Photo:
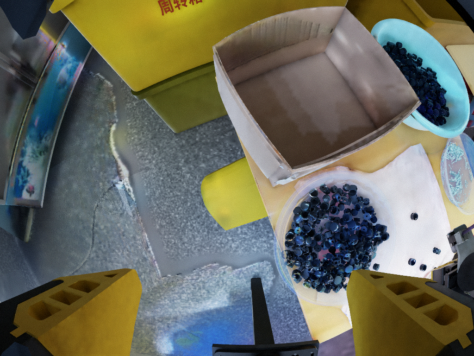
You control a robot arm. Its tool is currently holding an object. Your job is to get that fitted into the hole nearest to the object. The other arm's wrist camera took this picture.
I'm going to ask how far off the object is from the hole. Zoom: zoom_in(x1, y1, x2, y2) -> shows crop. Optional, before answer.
zoom_in(374, 230, 474, 330)
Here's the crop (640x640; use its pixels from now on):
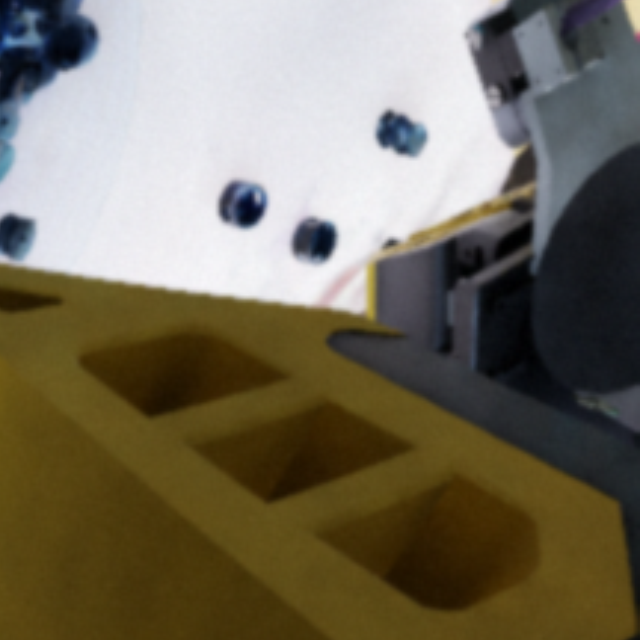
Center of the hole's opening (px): (323, 243)
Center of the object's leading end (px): (388, 257)
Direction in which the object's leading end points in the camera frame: [0.14, 0.15, 0.98]
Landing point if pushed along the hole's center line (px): (323, 239)
